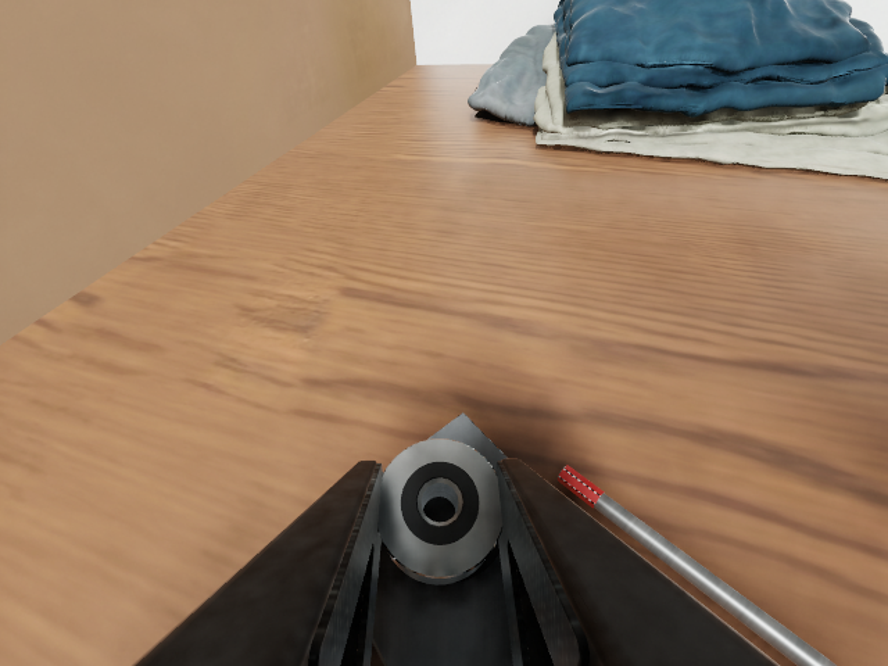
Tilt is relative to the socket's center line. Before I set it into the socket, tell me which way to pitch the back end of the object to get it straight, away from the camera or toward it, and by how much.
Away from the camera by 6°
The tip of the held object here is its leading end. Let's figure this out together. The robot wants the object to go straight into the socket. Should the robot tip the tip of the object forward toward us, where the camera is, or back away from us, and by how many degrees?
Forward toward us, 6 degrees.
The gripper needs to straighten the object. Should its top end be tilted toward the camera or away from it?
away
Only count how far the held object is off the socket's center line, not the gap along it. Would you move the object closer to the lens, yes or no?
No
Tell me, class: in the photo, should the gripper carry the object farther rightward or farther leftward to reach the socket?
It should carry it farther rightward.
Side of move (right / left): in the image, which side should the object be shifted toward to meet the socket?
Right
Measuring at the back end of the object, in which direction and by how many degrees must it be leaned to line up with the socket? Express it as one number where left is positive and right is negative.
+4°
